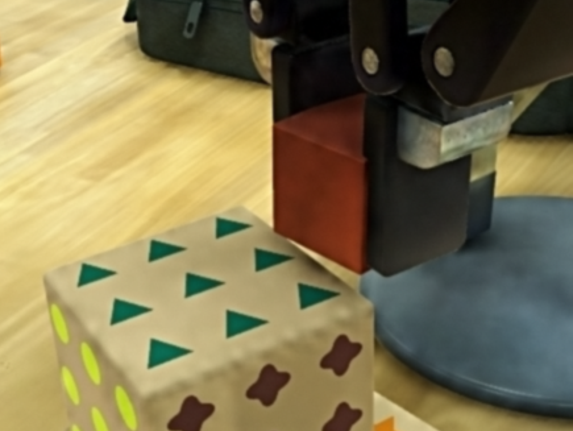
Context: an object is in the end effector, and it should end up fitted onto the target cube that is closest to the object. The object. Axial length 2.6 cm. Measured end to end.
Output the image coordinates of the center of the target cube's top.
x=199, y=284

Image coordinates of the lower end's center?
x=355, y=232

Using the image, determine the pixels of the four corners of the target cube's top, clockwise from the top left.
x=40, y=268, x=242, y=201, x=376, y=301, x=143, y=393

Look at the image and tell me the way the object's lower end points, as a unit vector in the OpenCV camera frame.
[0.07, 0.87, 0.49]

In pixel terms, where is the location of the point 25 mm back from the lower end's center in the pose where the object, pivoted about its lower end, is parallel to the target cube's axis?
x=354, y=126

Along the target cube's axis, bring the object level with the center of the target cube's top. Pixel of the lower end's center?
x=355, y=259

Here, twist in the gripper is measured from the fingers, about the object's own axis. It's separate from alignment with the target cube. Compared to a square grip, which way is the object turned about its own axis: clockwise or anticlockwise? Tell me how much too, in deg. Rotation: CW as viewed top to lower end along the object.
Anticlockwise, 11°

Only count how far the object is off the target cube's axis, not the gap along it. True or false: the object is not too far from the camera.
False

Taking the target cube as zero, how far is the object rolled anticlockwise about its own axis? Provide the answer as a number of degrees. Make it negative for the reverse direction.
12

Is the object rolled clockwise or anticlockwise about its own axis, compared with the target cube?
Anticlockwise

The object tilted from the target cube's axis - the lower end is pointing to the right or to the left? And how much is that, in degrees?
Left, 2°
